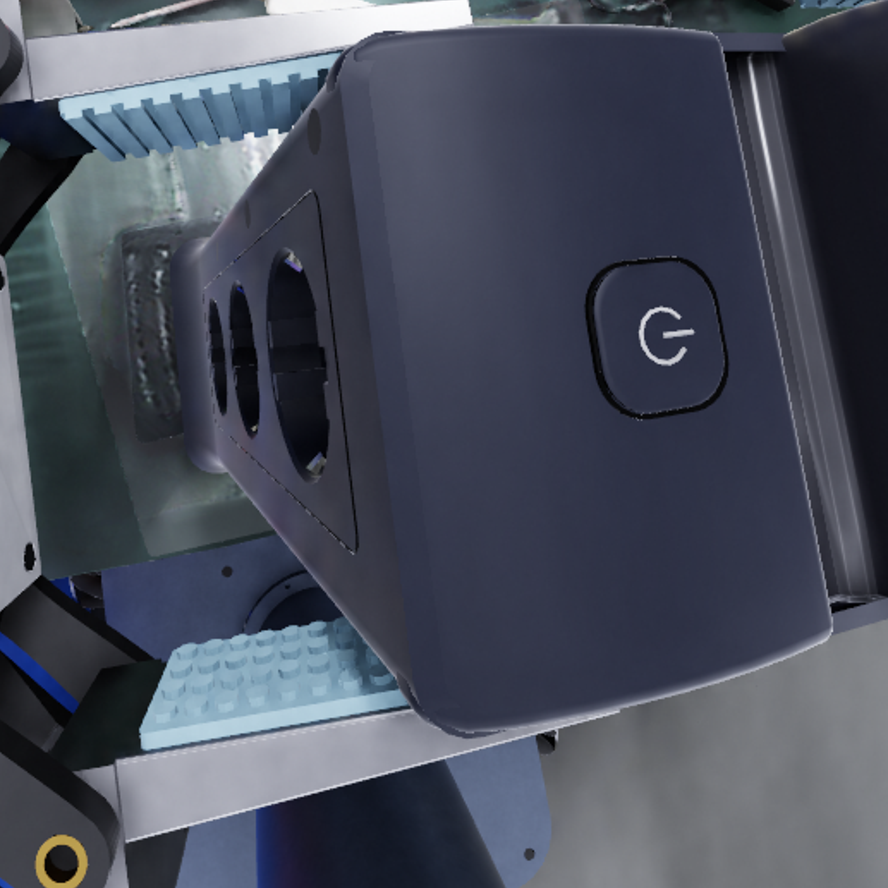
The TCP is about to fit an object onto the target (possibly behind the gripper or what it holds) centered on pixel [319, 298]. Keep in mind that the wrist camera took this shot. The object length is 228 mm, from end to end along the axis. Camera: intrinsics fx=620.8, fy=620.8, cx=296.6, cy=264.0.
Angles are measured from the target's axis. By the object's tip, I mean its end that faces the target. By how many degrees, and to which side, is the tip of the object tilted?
9° to the left
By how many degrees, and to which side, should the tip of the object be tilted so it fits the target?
9° to the right
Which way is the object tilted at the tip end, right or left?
Left
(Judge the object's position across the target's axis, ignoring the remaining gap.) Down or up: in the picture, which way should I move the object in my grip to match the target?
up
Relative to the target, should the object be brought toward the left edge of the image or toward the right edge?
It should be brought toward the right edge.
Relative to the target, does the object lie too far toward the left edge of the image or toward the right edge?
It lies too far toward the left edge.
